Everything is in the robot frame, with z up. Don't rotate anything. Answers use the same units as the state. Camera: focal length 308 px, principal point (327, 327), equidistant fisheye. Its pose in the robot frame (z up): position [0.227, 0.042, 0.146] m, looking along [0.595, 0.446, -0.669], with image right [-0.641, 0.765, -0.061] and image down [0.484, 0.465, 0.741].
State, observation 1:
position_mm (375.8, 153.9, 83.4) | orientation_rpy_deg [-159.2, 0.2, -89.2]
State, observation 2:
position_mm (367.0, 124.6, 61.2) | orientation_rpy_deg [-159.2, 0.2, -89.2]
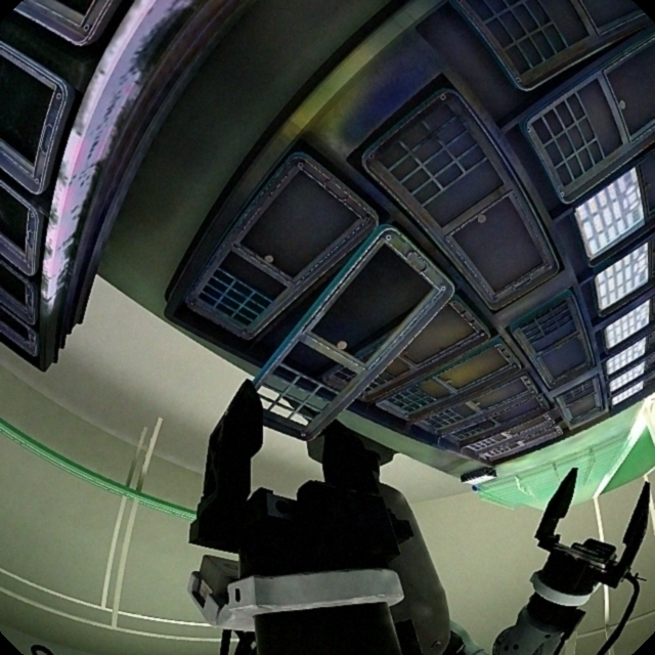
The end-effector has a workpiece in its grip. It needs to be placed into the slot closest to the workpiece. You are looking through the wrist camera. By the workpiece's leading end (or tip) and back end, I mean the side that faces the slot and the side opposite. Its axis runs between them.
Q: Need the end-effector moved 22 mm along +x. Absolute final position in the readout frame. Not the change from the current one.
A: (389.0, 124.6, 61.2)

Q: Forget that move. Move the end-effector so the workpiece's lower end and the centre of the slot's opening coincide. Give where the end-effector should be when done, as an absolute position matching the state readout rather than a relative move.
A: (375.7, 136.8, 26.5)
